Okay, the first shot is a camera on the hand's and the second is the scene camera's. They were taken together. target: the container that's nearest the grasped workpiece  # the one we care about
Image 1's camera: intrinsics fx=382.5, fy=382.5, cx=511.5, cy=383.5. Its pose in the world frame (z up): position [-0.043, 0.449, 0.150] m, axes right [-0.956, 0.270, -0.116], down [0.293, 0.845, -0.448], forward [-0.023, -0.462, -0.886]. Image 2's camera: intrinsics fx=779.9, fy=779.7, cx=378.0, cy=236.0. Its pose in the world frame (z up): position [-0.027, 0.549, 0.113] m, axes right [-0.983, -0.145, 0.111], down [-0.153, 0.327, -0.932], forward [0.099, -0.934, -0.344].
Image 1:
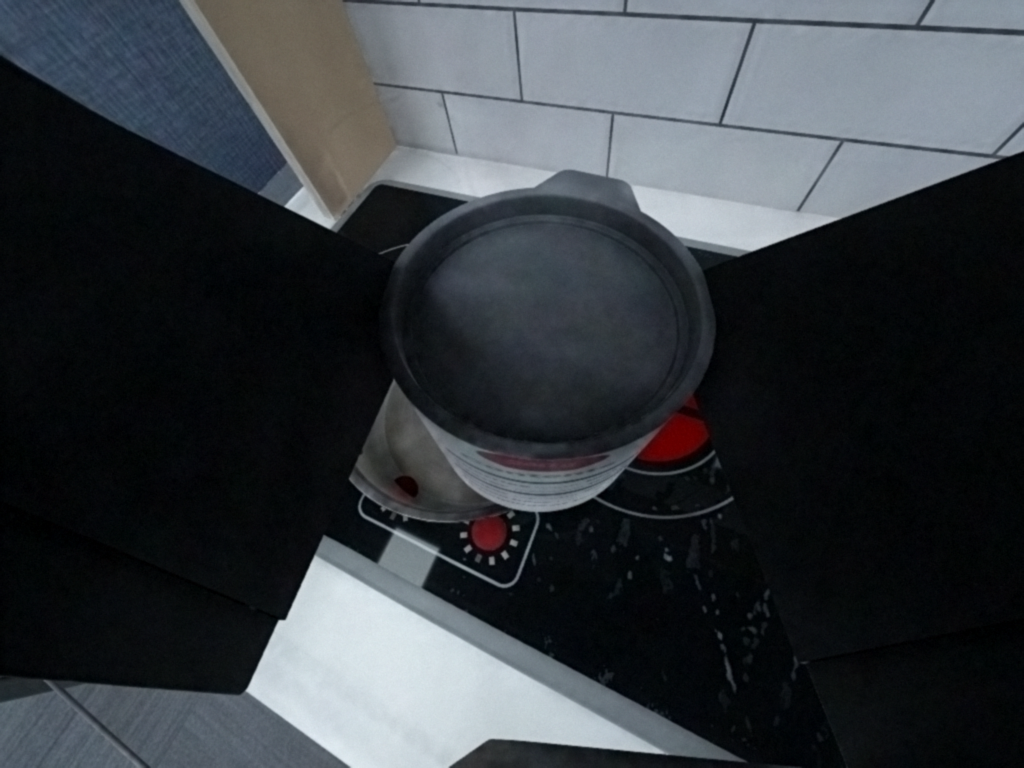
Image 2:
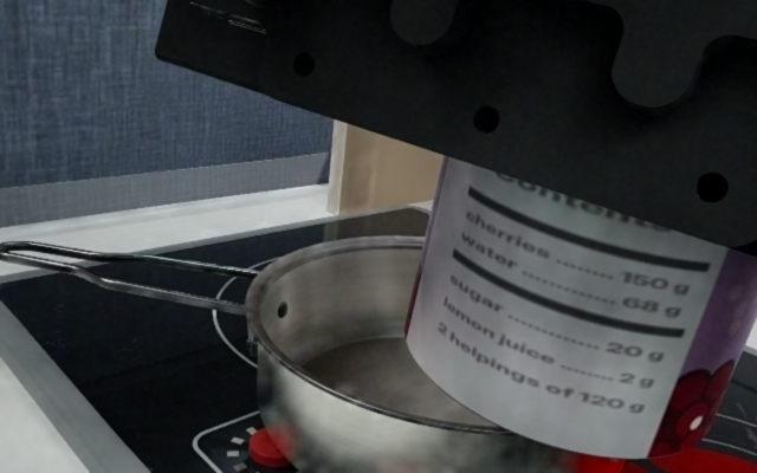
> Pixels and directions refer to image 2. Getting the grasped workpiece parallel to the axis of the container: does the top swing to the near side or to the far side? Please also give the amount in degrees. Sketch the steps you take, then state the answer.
Lower end at (554, 359)
30 mm back along its center line: (596, 227)
If it were straight, that would be at (583, 224)
The difference has a component of 0.8 px to the near side
At about 1.56 px/mm, that's 0.8 / 1.56 = 0.5 mm
Its top leans asin(0.5 / 30) = 1° that way, so its lower end points to the far side
Final answer: 1° to the far side
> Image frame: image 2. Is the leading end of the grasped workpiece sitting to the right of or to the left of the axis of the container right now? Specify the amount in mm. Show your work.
Lower end at (554, 359), container at (454, 310)
Gap along the axis ≈ 2.8 mm
Pushed straight in, it lands at (551, 371)
Its miss has a component of 105.7 px right
Scale that way ≈ 4.54 px/mm
Offset = 105.7 / 4.54 = 23.3 mm
Final answer: 23.3 mm right
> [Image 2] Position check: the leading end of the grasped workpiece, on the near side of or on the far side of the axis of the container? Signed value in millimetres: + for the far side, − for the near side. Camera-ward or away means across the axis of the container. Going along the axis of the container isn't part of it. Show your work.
Image 2: lower end at (554, 359), container at (454, 310)
Image 1: lower end at (536, 408), container at (459, 374)
Let g be the gap along the axis, d the offset away from image 2's camera, and s the offset to the right in image 2
s ≈ 23.3 mm
In image 2 it looks -6.6 mm out along the axis: 0.91 g + 0.42 d - 0.03 s = -6.6
In image 1 it looks -20.5 mm out along the axis: 0.52 g + 0.82 d - 0.23 s = -20.5
Solving: g = 2.9 mm, d = -20.3 mm
Final answer: -20.3
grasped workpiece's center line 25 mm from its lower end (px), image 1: (539, 370)
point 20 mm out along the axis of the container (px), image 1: (444, 343)
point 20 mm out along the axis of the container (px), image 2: (467, 232)
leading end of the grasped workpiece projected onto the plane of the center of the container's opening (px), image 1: (537, 411)
